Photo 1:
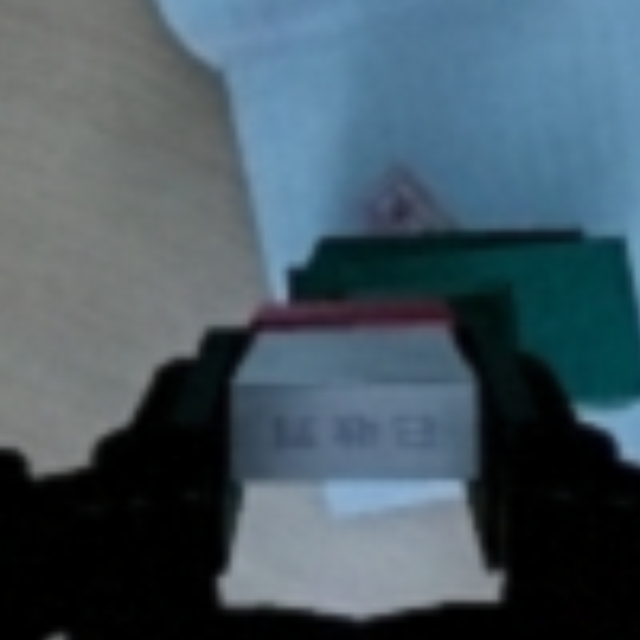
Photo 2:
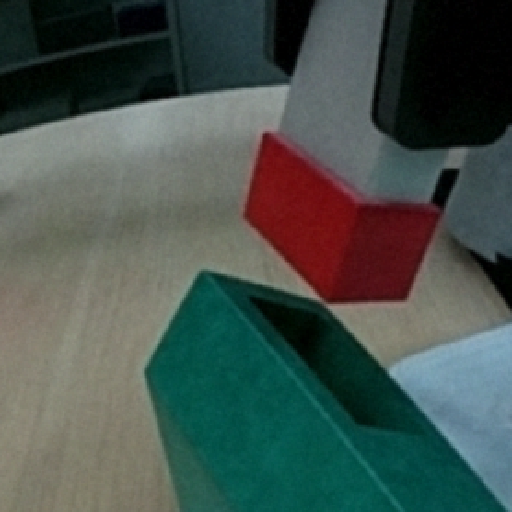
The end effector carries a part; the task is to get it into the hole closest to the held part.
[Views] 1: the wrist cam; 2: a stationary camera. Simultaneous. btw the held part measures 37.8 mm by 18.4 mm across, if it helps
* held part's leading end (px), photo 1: (352, 347)
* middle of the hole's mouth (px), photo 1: (424, 334)
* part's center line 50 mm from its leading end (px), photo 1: (353, 406)
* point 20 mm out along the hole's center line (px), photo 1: (432, 314)
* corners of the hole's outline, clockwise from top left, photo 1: (325, 293), (509, 276), (525, 375), (334, 394)
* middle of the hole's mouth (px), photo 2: (336, 362)
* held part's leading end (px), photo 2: (320, 256)
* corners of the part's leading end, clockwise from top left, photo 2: (240, 217), (316, 217), (408, 303), (325, 306)
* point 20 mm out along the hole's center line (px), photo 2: (395, 284)
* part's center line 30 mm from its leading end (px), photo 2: (363, 121)
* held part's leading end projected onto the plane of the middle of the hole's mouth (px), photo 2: (281, 312)
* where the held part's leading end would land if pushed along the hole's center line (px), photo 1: (352, 359)
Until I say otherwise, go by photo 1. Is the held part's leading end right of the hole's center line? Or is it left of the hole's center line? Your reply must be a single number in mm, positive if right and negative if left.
-15.9
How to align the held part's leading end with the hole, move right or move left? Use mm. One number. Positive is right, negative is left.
15.9
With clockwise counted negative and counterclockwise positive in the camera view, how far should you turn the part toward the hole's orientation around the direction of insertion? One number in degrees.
+5°
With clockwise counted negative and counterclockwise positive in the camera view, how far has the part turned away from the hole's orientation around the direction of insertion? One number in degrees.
-5°
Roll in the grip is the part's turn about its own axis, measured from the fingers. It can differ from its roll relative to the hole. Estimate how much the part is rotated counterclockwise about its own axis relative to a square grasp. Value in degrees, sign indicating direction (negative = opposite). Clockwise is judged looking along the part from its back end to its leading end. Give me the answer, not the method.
0
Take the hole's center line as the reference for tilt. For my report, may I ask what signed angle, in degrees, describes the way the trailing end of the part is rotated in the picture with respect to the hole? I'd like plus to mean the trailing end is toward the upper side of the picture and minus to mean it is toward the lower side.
-21°
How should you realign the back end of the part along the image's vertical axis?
Tilt it up
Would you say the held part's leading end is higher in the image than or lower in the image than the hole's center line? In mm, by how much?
lower, 5.7 mm
